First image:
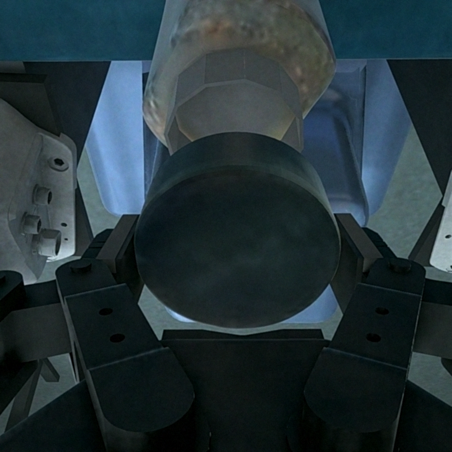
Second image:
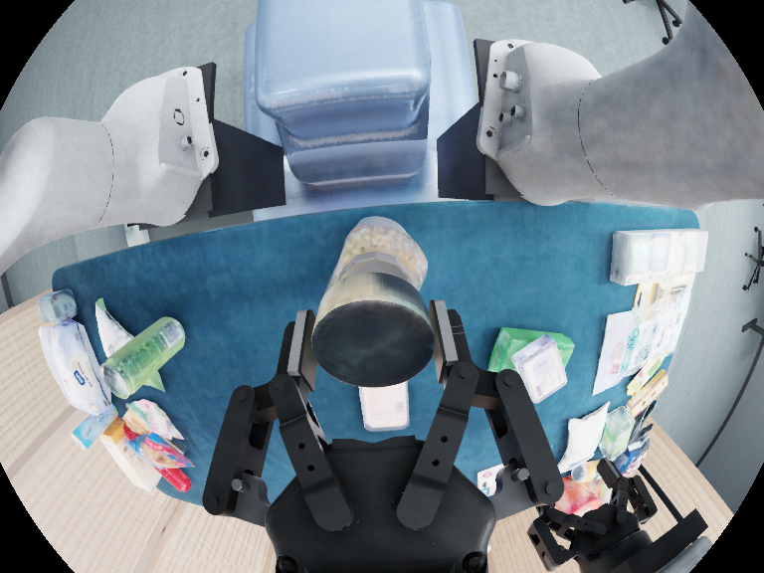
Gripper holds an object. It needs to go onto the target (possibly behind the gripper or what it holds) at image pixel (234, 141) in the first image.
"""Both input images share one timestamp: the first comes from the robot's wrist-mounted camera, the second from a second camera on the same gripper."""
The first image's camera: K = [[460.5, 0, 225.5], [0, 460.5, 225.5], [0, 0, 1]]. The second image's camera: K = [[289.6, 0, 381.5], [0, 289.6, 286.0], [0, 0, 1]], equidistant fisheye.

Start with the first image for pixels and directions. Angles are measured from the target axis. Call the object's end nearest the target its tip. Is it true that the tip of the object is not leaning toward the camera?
Yes
